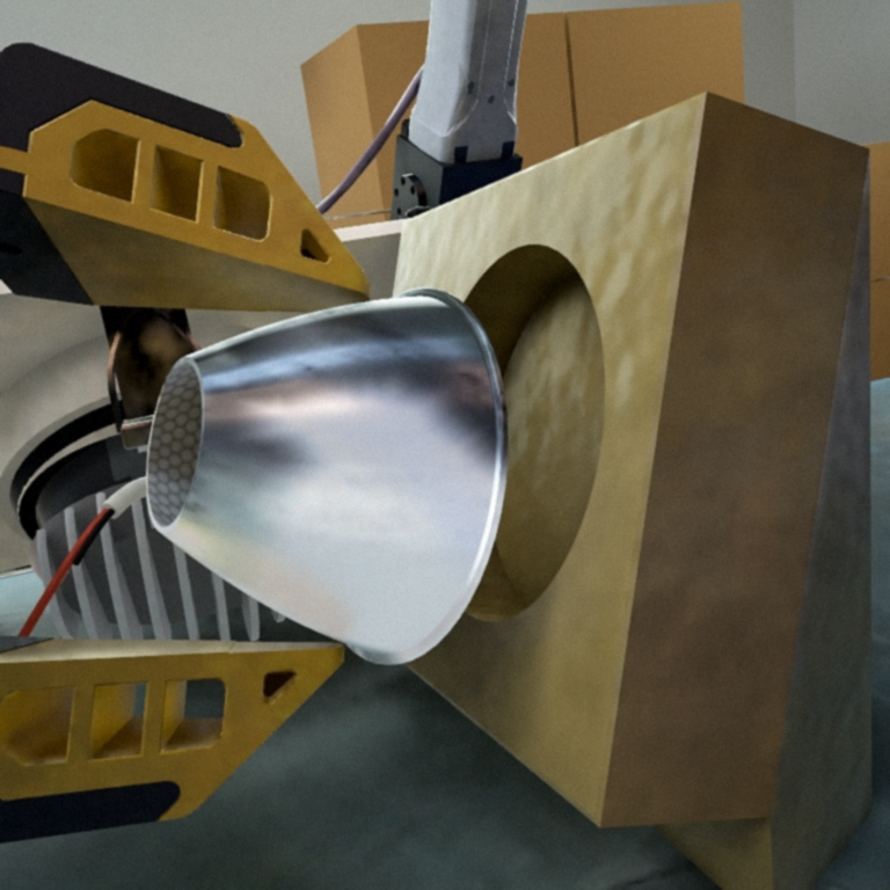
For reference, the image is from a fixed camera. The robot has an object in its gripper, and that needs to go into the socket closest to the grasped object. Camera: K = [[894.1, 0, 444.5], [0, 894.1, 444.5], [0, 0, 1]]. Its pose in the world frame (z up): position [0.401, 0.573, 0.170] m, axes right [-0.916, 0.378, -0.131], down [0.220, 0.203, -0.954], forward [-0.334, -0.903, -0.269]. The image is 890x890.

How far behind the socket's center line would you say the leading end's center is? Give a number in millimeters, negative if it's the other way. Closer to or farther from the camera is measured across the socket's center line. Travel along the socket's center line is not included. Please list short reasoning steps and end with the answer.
Leading end at [393, 473], socket at [496, 431]
Gap along the axis ≈ 18.4 mm
Pushed straight in, it lands at [474, 482]
Its miss has a component of 15.7 px away from the viewer
Scale that way ≈ 2.16 px/mm
Offset = 15.7 / 2.16 = 7.3 mm
=> 7.3
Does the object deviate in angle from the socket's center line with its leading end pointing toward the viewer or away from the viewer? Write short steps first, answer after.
If it were straight, the object would be seen about 69° from end-on
It's seen about 60° from end-on
Its back end leans 69 - 60 = 9° toward the viewer, so its leading end points away from the viewer
=> Away
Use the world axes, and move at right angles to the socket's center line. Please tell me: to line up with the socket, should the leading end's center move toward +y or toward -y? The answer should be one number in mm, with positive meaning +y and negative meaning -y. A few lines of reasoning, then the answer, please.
Move toward the bottom of the picture ≈ -11.0 mm, along [0.34, 0.16, -0.93]
Move away from the viewer ≈ -7.3 mm, along [0.05, -0.99, -0.15]
y: -11.0 × 0.16 + -7.3 × -0.99 = 5.5 mm
=> 5.5
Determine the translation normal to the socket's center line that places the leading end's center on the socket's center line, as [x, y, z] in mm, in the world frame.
[-4.1, 5.4, 11.3]
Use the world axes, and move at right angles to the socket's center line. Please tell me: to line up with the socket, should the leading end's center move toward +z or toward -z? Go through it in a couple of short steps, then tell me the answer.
Move toward the bottom of the picture ≈ -11.0 mm, along [0.34, 0.16, -0.93]
Move away from the viewer ≈ -7.3 mm, along [0.05, -0.99, -0.15]
z: -11.0 × -0.93 + -7.3 × -0.15 = 11.3 mm
=> +z
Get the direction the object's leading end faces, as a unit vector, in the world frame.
[-0.91, -0.16, -0.38]
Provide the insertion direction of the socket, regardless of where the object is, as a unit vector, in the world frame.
[-0.94, 0.00, -0.34]
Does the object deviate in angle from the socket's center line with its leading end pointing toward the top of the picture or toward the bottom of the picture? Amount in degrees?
Down, 1°
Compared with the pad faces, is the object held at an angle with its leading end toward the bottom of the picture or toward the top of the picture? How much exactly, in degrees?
0°
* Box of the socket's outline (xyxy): [422, 244, 605, 621]
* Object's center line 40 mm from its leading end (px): [201, 447]
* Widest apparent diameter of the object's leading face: 378 px
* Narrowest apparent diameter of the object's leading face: 193 px
